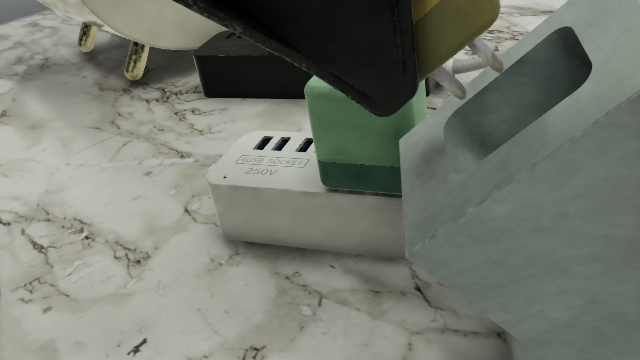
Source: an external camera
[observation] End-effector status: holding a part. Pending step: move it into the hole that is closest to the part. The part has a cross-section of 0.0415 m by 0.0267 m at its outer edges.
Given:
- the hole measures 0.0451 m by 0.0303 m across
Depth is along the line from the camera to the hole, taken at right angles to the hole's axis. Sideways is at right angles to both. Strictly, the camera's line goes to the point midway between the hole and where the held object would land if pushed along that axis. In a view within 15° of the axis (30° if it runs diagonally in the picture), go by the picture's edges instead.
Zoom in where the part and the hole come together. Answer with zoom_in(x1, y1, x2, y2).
zoom_in(350, 0, 610, 260)
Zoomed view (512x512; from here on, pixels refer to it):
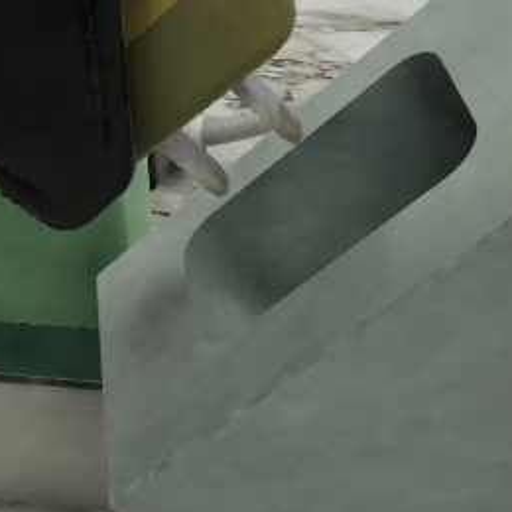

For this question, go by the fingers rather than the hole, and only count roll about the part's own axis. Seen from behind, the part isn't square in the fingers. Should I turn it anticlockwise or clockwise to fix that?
anticlockwise

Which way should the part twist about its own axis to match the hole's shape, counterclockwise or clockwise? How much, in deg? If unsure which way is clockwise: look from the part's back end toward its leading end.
counterclockwise, 8°

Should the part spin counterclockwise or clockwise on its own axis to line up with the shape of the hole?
counterclockwise

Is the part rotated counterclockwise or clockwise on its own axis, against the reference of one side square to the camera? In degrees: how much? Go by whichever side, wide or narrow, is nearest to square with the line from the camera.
clockwise, 24°

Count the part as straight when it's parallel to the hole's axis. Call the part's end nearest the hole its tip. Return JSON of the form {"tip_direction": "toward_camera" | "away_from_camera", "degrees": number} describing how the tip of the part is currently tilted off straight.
{"tip_direction": "toward_camera", "degrees": 2}

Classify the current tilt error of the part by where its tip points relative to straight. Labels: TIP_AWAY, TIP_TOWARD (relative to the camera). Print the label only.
TIP_TOWARD

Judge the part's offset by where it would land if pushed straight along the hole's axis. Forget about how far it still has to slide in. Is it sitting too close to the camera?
No

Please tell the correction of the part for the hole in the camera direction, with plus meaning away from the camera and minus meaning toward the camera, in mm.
-2.7 mm

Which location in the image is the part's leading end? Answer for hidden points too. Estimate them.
(261, 161)

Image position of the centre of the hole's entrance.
(314, 198)

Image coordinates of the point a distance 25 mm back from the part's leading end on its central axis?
(131, 43)

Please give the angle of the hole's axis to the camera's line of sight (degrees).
60°

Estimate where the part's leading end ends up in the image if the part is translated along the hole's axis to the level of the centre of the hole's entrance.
(300, 198)
